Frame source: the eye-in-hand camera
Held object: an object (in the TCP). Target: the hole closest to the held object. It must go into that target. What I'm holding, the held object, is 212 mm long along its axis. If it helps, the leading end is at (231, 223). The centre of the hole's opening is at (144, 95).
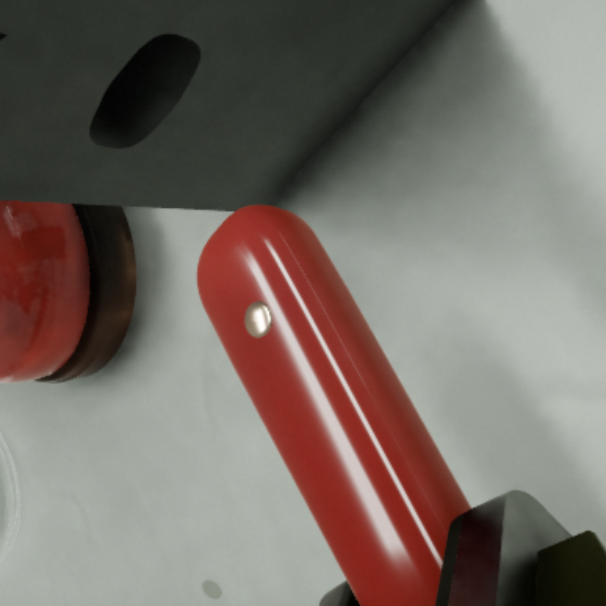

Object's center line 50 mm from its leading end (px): (414, 560)
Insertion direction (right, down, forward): [-0.52, -0.82, 0.24]
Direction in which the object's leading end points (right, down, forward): [-0.42, -0.83, 0.37]

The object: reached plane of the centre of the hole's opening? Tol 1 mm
No
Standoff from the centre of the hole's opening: 25.1 mm
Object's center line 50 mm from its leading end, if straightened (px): (442, 538)
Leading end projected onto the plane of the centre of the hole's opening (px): (146, 95)

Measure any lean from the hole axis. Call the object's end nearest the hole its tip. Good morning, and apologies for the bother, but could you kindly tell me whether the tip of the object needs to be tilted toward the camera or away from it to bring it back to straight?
Toward

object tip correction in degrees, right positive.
-5
